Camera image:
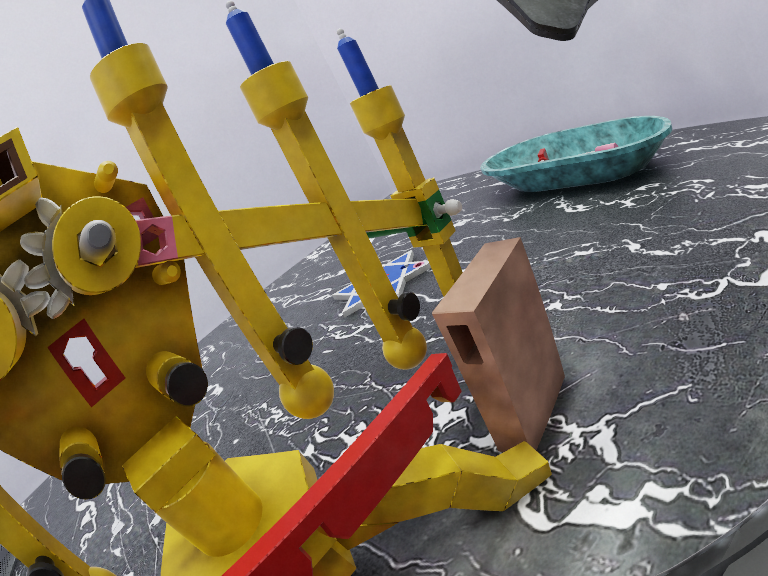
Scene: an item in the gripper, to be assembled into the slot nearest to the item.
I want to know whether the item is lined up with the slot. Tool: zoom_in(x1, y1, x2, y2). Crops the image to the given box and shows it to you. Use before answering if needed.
zoom_in(300, 260, 600, 560)
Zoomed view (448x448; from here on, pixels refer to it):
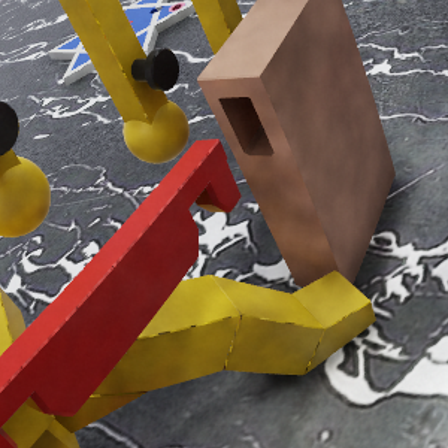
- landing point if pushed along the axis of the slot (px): (252, 118)
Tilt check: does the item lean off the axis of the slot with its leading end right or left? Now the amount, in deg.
3 degrees right
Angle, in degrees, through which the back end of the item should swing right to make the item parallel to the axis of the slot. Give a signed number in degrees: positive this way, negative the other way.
3
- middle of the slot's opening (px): (247, 127)
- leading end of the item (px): (220, 168)
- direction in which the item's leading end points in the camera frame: [0.56, -0.45, 0.69]
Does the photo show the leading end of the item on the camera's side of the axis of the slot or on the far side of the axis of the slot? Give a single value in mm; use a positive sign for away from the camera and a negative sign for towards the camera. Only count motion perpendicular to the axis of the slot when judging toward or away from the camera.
-3.6
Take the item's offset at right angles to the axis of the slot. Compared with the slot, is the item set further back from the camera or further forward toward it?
Further forward
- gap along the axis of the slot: 16.0 mm
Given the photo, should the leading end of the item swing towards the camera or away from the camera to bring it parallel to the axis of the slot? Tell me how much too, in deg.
7 degrees towards
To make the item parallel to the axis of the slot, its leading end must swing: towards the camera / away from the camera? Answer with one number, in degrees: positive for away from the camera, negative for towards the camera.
-7
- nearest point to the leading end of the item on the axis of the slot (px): (215, 177)
